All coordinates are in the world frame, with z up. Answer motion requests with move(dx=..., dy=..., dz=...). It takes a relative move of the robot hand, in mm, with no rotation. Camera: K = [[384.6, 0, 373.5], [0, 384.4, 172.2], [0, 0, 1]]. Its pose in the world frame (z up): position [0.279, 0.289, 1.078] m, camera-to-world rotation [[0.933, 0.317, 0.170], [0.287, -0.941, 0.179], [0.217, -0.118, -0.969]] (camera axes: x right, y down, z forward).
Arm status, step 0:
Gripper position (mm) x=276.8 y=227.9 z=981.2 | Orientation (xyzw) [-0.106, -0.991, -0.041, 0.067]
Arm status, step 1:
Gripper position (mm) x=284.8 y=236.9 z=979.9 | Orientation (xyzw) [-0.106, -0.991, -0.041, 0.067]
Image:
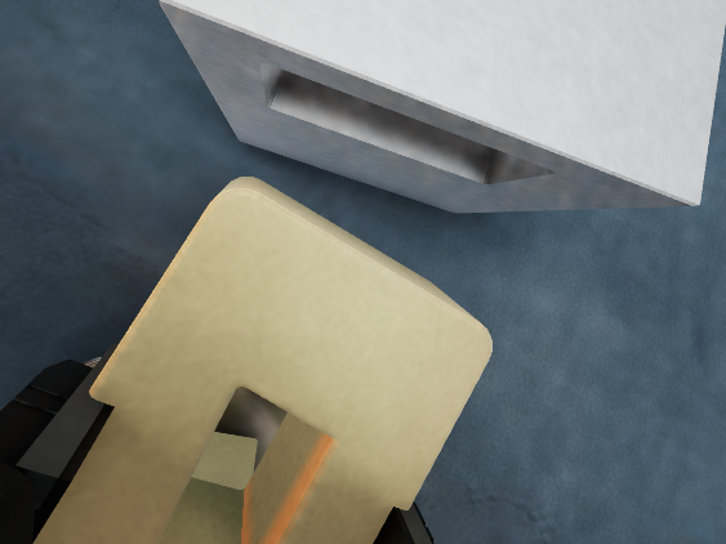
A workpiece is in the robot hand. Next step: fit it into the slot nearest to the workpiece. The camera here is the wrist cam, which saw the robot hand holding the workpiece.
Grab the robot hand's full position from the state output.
x=284.8 y=236.9 z=979.9

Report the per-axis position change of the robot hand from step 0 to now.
x=8.0 y=9.0 z=-1.3

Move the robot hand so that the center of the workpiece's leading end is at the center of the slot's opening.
move(dx=0.7, dy=29.0, dz=-4.6)
